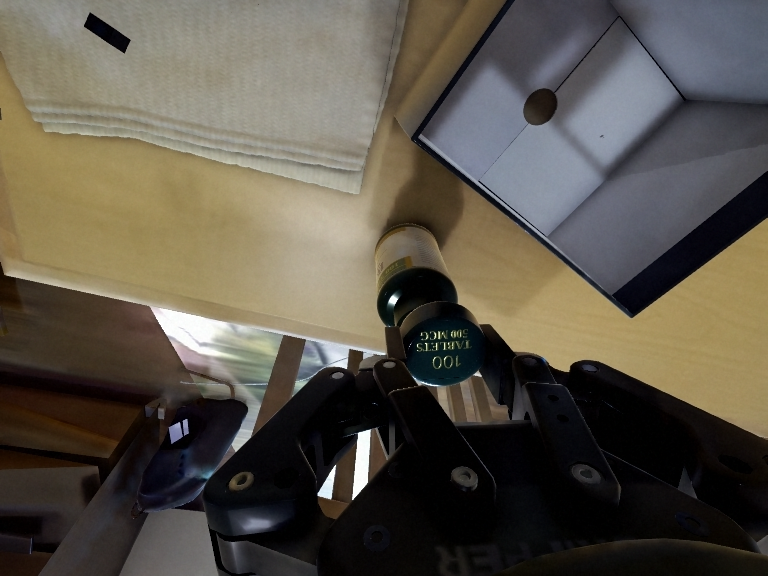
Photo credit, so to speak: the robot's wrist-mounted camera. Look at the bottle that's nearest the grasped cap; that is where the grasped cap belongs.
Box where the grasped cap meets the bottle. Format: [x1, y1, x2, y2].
[360, 220, 530, 390]
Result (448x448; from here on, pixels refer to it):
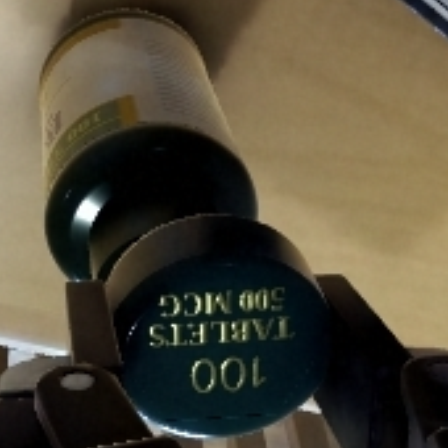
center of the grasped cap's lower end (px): [207, 303]
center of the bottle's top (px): [166, 289]
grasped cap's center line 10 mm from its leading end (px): [216, 337]
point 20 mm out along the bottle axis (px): [180, 354]
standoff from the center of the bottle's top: 20.4 mm
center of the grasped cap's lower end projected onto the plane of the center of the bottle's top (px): [190, 240]
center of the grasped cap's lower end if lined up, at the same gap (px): [180, 355]

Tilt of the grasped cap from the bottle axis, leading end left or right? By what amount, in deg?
1° right

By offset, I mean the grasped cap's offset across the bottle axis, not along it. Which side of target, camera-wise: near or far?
Near.

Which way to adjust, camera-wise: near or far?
Far.

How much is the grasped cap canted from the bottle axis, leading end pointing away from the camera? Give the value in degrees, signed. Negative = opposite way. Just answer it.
4

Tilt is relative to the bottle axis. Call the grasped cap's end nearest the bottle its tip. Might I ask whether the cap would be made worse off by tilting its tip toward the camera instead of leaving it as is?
No
